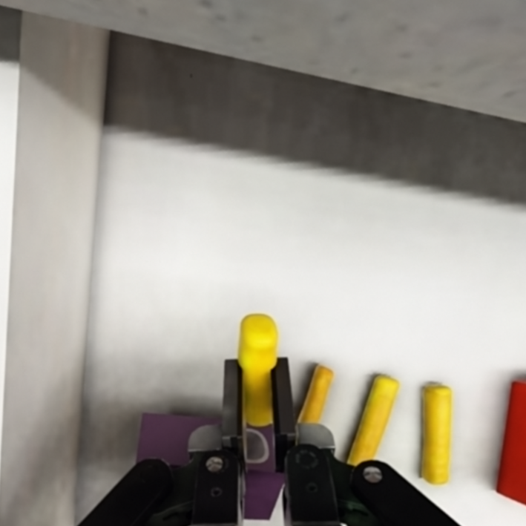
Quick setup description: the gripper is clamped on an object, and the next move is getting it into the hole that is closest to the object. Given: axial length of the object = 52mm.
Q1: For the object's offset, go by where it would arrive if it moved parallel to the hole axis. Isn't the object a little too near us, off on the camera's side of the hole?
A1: No

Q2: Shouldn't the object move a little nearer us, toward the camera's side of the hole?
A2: Yes

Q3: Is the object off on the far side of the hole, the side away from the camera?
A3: Yes

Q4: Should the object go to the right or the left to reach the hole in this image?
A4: The left

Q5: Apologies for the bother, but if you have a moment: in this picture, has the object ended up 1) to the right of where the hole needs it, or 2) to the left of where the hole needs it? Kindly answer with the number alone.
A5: 1

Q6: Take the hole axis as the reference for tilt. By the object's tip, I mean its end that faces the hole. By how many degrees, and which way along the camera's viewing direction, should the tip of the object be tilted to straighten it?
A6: 18° toward the camera

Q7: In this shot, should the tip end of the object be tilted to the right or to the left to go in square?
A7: It should be tilted to the left.

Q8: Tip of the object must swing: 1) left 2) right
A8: 1

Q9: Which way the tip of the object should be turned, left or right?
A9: It should be turned to the left.
